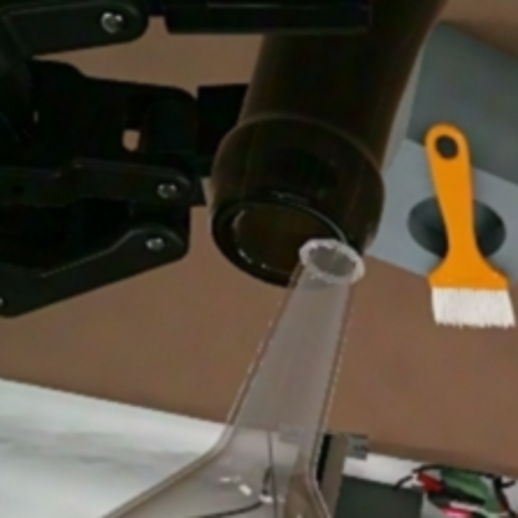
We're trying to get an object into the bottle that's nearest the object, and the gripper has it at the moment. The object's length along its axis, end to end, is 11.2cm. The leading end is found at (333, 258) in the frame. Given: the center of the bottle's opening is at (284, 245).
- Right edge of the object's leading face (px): (364, 269)
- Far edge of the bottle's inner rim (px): (278, 275)
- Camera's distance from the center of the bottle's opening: 20.1 cm
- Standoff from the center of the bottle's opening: 1.6 mm
